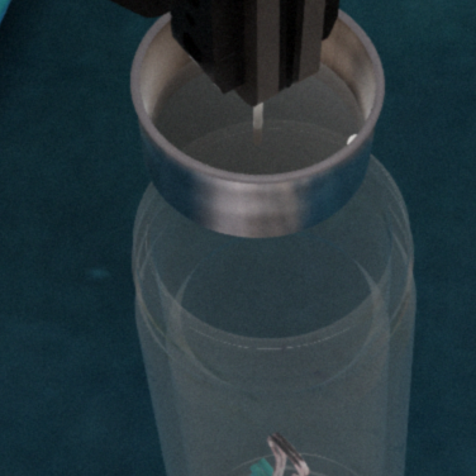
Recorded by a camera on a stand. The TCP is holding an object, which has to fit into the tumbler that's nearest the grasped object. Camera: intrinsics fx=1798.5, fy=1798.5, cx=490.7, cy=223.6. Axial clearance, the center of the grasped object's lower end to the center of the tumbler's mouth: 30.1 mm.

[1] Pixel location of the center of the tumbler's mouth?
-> (272, 230)

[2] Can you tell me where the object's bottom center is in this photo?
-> (257, 143)

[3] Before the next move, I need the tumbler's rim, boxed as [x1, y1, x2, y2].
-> [149, 129, 393, 337]

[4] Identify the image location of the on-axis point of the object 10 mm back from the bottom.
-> (257, 114)

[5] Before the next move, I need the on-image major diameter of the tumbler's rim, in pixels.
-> 244

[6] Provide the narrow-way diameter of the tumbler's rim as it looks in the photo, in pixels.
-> 206

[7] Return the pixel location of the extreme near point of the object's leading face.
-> (263, 238)

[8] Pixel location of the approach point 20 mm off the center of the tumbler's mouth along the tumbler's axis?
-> (269, 180)

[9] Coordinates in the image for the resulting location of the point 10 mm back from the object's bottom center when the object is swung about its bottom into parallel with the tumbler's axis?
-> (255, 115)

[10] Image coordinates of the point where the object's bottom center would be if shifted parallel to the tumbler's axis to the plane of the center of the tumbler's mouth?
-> (262, 219)

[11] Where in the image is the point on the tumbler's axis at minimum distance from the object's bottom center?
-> (267, 154)

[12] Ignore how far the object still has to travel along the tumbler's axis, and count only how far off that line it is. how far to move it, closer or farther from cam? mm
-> closer, 2.9 mm

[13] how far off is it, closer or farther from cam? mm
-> farther, 2.9 mm

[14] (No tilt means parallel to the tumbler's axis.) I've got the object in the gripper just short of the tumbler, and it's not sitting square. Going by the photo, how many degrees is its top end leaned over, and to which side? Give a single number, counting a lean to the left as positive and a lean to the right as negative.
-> -3°

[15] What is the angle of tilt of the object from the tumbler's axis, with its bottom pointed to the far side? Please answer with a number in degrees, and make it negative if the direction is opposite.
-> -2

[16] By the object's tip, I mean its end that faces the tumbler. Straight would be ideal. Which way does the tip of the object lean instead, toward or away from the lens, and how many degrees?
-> Toward the lens, 2°
